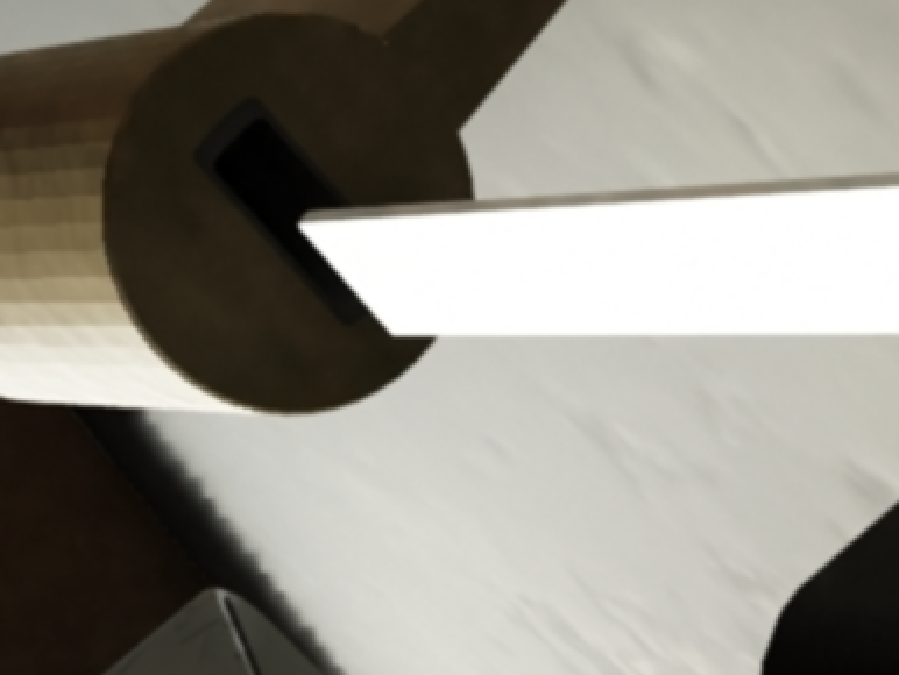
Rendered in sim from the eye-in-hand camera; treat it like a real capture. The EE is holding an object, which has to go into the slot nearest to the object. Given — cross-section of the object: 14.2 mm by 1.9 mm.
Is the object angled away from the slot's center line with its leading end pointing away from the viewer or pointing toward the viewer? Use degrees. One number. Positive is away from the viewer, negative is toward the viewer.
-0.9
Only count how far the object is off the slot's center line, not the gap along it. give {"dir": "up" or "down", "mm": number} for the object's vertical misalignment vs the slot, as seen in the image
{"dir": "down", "mm": 5.9}
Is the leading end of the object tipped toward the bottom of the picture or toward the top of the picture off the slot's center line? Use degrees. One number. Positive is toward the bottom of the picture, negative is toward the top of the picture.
0.5
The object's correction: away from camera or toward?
Away from the camera.
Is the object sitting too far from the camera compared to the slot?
No
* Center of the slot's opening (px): (300, 212)
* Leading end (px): (353, 273)
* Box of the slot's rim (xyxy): [208, 112, 388, 310]
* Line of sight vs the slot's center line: 27.7 deg
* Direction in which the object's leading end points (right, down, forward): [-0.70, 0.03, 0.71]
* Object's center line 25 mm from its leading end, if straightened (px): (501, 271)
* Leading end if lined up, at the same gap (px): (411, 207)
